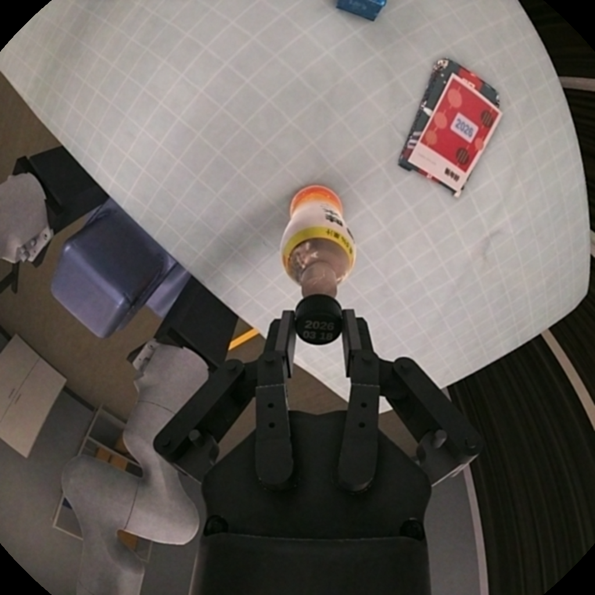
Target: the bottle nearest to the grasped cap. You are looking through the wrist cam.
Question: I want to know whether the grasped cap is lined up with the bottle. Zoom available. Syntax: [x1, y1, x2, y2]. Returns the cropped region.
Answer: [270, 240, 370, 340]
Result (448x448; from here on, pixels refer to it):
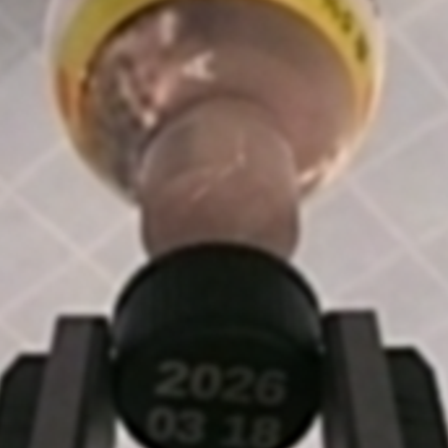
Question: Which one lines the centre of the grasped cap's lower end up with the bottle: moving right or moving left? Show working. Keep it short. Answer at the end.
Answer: Leading end at [217, 325], bottle at [220, 232]
Gap along the axis ≈ 18.5 mm
Pushed straight on, it lands at [216, 248]
Its miss has a component of 4.3 px left
Scale that way ≈ 6.42 px/mm
Offset = 4.3 / 6.42 = 0.7 mm
=> Right
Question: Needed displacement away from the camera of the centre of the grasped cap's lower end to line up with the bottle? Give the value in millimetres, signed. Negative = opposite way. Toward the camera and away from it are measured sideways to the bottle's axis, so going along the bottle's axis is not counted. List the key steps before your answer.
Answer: Leading end at [217, 325], bottle at [220, 232]
Gap along the axis ≈ 18.5 mm
Pushed straight on, it lands at [216, 248]
Its miss has a component of 16.3 px farther from the camera
Scale that way ≈ 5.17 px/mm
Offset = 16.3 / 5.17 = 3.2 mm
=> -3.2
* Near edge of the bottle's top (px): [219, 163]
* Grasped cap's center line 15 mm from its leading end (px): [217, 396]
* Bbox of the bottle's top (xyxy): [139, 164, 300, 294]
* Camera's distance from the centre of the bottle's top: 18.5 cm
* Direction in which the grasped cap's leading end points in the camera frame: [0.06, -0.60, 0.80]
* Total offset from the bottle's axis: 3.2 mm
